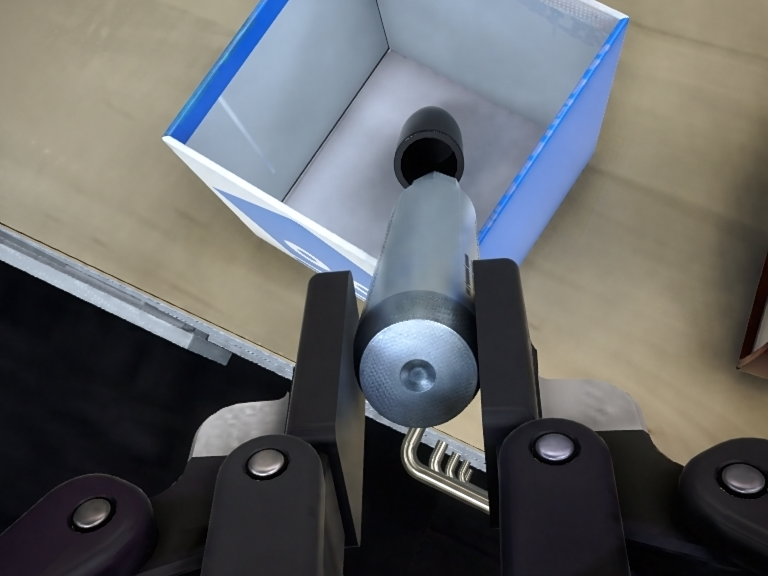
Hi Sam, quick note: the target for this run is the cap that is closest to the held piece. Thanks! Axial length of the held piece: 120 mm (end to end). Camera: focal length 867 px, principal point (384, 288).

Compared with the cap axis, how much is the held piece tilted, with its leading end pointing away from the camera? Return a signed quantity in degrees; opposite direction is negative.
6
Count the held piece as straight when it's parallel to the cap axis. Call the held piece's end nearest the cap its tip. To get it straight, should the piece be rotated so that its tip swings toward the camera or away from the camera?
Toward the camera
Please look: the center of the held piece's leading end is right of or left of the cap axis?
right
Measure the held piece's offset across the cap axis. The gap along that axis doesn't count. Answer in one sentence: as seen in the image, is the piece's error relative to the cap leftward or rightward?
Its error is rightward.
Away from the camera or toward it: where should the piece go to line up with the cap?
Away from it
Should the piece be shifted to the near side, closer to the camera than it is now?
No
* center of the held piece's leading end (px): (435, 200)
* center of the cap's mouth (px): (428, 165)
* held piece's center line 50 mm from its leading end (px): (430, 251)
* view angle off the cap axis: 17 deg
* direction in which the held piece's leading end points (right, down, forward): [0.08, -0.32, 0.94]
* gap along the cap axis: 35 mm
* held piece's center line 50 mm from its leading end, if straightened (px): (432, 274)
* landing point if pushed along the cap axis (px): (437, 163)
